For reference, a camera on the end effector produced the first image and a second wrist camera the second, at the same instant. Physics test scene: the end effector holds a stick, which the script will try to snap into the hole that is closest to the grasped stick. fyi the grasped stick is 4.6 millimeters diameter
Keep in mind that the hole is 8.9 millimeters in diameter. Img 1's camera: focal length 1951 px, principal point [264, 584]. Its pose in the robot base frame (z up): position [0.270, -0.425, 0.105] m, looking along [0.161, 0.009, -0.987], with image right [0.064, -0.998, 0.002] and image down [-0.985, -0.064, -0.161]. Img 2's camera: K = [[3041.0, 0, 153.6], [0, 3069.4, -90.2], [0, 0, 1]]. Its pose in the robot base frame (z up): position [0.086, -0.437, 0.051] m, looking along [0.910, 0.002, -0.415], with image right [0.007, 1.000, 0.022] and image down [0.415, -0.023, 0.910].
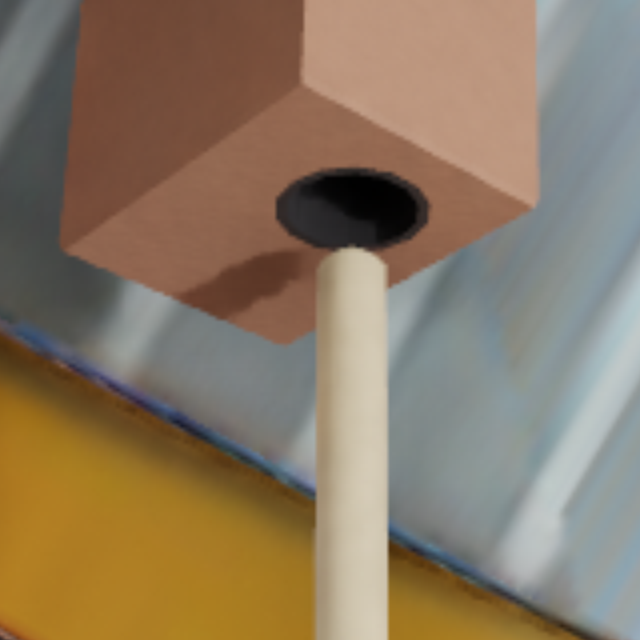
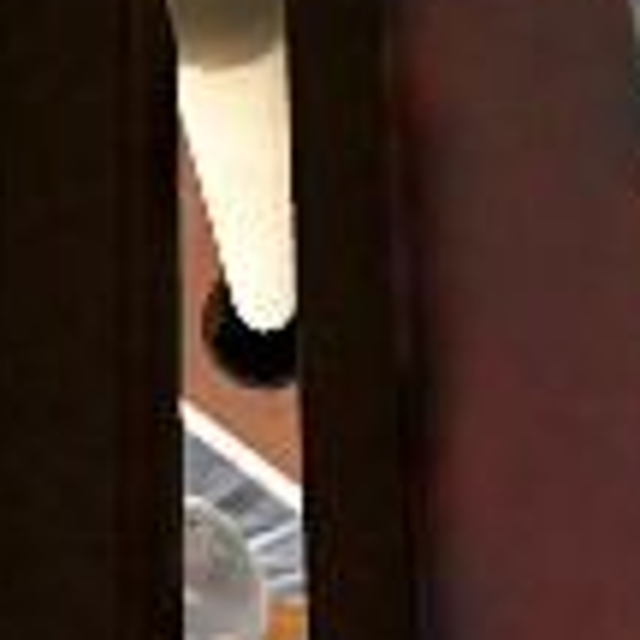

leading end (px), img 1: [351, 257]
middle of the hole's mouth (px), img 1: [352, 211]
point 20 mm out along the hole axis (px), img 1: [343, 484]
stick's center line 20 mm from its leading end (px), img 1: [351, 531]
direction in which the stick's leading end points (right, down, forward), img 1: [0.02, -0.93, 0.38]
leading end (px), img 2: [265, 301]
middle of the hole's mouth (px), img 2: [266, 324]
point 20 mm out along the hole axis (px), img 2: [270, 302]
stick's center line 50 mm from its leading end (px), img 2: [256, 240]
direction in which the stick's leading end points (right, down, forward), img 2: [0.05, 0.20, 0.98]
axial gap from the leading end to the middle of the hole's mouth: 2.6 mm
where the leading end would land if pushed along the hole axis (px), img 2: [264, 303]
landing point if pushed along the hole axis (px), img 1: [352, 224]
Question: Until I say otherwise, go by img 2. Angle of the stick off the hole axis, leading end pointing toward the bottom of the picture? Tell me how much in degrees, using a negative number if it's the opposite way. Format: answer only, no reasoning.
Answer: -1
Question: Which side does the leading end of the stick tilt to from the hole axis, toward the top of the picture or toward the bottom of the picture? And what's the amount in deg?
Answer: up, 1 degree
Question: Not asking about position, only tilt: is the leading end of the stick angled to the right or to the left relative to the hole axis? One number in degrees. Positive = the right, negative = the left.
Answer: 1
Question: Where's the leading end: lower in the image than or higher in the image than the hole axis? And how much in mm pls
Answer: higher, 1.6 mm
